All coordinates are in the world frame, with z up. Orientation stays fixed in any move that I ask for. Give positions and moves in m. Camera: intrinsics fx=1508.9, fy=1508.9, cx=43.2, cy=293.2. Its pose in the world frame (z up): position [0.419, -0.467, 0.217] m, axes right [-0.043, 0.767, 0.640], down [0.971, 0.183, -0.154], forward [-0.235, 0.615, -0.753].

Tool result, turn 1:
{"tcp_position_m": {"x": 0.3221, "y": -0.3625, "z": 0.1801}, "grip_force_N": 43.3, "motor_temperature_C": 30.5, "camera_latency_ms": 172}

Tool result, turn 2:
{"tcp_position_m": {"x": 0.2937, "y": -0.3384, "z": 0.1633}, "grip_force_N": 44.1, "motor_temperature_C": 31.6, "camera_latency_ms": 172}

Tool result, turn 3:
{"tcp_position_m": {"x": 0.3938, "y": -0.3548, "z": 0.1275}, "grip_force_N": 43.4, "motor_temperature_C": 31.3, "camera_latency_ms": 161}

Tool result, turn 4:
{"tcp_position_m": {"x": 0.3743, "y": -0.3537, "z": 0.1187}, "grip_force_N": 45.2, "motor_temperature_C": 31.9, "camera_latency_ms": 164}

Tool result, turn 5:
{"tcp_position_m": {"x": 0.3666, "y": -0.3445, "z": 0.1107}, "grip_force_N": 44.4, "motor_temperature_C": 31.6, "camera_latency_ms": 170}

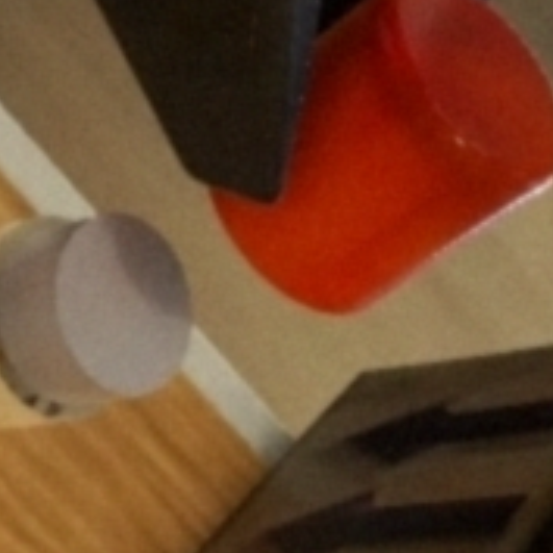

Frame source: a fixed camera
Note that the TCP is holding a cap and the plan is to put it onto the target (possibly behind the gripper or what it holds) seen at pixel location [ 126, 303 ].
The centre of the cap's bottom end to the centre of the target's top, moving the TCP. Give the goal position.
{"x": 0.3761, "y": -0.3530, "z": 0.0920}
